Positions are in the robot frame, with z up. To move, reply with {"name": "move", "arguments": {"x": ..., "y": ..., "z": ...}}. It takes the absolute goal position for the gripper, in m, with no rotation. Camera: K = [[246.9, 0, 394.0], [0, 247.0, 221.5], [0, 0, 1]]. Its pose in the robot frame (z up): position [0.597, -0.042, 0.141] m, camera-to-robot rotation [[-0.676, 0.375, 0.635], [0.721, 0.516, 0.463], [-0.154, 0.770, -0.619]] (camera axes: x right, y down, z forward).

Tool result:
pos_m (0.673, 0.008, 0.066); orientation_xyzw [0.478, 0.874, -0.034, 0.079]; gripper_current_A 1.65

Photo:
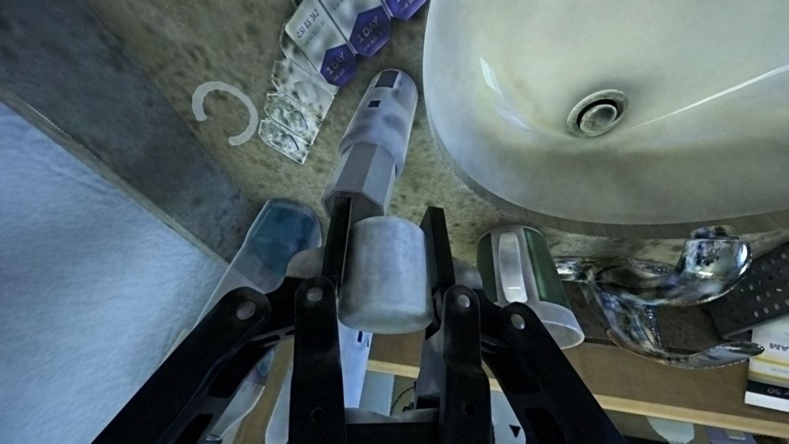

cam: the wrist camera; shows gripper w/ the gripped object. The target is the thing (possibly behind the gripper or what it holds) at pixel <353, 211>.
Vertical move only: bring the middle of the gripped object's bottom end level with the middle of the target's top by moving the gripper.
{"name": "move", "arguments": {"x": 0.673, "y": 0.008, "z": 0.058}}
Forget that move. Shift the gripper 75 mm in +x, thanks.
{"name": "move", "arguments": {"x": 0.748, "y": 0.008, "z": 0.066}}
